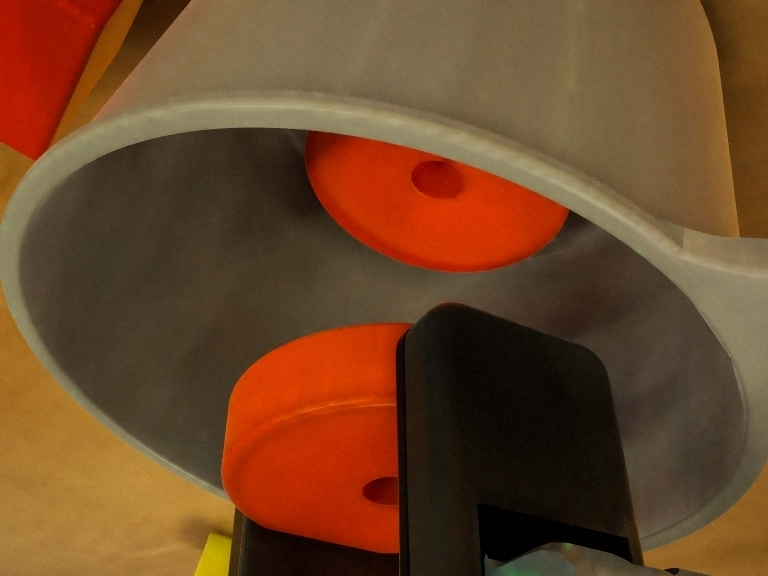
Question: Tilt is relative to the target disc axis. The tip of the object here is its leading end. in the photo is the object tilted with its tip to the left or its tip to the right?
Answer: left
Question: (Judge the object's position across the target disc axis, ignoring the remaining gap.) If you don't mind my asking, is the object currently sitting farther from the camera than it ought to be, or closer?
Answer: farther
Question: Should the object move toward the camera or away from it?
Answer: toward
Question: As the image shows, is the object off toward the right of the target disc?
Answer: Yes
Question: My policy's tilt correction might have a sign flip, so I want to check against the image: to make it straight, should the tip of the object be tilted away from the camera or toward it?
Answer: The tip should be tilted toward the camera.
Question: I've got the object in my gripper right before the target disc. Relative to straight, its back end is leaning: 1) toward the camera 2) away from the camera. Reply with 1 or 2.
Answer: 1
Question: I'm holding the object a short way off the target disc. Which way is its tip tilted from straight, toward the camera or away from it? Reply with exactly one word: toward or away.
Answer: away
